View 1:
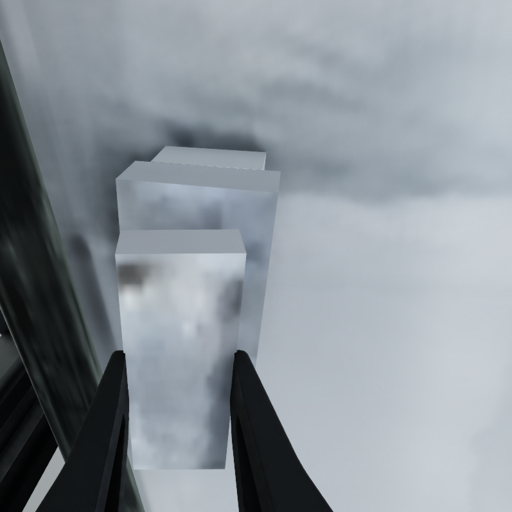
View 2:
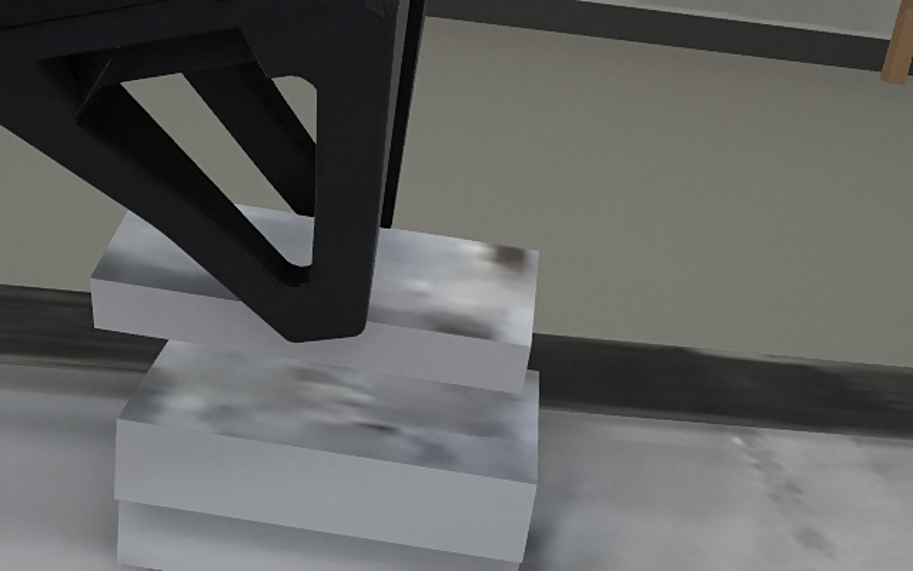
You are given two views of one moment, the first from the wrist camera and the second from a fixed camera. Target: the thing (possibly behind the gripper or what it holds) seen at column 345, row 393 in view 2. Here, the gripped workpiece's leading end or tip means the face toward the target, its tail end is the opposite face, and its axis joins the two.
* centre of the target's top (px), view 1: (190, 299)
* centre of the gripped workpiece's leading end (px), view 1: (179, 350)
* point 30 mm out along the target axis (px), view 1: (166, 367)
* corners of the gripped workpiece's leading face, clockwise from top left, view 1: (120, 230), (239, 229), (221, 436), (136, 437)
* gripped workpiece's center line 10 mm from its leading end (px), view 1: (179, 376)
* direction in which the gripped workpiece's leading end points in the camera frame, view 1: [0.00, -0.51, 0.86]
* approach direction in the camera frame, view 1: [0.25, -0.49, 0.83]
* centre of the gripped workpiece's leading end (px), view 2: (322, 311)
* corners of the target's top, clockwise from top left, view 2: (183, 315), (540, 370), (539, 486), (113, 419)
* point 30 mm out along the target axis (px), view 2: (361, 253)
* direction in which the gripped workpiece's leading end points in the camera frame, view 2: [-0.11, 0.78, 0.61]
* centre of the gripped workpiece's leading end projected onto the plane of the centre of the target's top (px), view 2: (314, 388)
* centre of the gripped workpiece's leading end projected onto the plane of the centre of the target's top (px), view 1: (191, 315)
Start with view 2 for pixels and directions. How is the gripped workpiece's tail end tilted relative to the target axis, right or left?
left
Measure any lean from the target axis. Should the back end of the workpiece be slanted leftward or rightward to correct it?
It should be slanted rightward.
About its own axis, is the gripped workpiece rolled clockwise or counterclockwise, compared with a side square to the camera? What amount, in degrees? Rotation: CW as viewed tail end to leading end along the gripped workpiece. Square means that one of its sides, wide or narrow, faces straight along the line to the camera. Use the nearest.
clockwise, 9°
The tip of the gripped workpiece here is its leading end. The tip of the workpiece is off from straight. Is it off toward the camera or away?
away
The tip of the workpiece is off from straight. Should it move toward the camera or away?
toward
